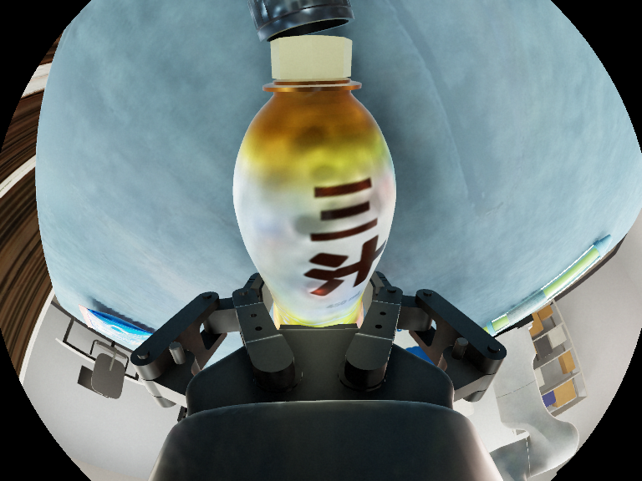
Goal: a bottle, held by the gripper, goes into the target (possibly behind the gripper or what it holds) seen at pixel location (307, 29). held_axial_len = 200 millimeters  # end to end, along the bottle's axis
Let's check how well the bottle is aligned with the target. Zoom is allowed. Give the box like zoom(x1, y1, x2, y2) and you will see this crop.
zoom(110, 0, 430, 320)
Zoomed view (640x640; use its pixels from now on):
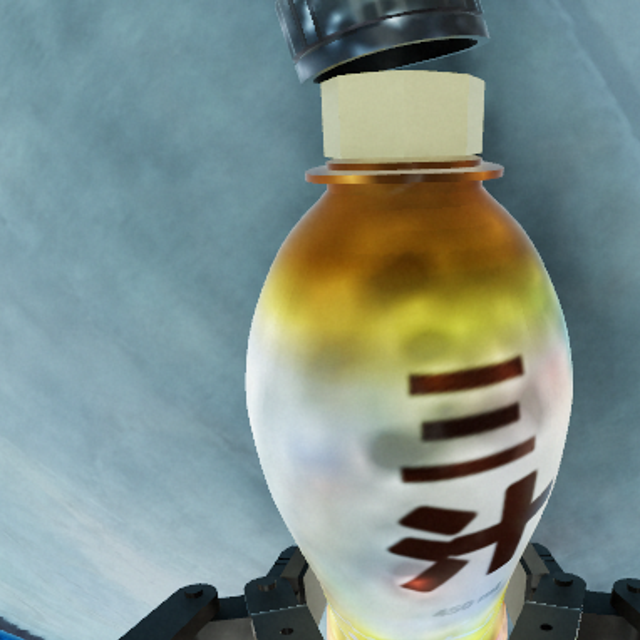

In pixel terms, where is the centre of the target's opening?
x=395, y=59

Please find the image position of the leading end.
x=402, y=77

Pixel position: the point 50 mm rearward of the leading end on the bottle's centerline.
x=408, y=344

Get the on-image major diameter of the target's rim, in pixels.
169 px

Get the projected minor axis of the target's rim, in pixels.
20 px

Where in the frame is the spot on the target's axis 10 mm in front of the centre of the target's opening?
x=410, y=112

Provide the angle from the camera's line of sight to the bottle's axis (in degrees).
84°

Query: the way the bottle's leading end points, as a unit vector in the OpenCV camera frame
[0.00, -0.71, -0.70]

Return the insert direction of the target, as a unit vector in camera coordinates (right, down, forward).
[-0.24, -0.68, -0.69]

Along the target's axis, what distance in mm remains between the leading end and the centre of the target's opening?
3.8 mm

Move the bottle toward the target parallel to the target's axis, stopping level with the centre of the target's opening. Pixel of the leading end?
x=396, y=56

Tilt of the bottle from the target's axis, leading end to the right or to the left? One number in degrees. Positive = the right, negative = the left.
14

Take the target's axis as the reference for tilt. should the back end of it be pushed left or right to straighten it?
right

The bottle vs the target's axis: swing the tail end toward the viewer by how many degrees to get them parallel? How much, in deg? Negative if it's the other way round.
-1
